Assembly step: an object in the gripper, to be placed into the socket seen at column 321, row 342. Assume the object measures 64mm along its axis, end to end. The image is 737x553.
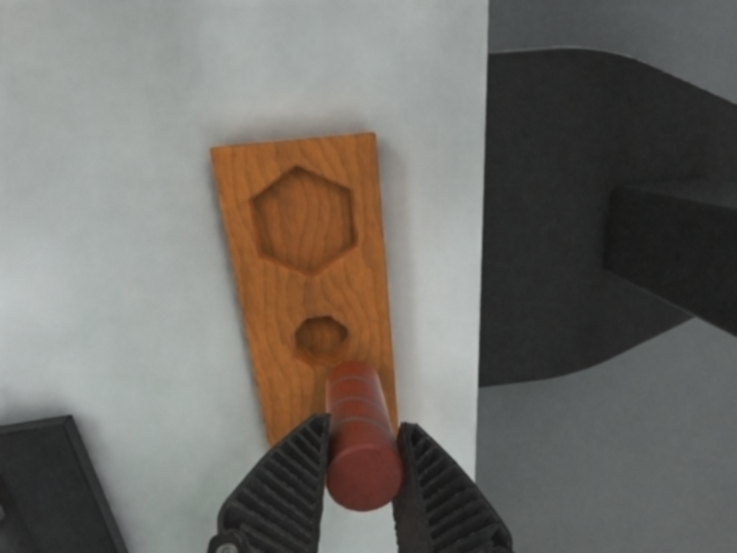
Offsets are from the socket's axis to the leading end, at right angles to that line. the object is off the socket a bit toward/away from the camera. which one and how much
away, 16 mm
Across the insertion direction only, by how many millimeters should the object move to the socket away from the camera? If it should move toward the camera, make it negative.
-16 mm
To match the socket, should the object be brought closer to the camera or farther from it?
Closer
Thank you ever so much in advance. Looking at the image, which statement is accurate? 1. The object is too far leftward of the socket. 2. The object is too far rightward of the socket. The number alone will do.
2
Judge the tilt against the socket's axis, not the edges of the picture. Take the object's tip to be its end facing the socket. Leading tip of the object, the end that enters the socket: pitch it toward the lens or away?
Toward the lens
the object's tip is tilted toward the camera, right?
no
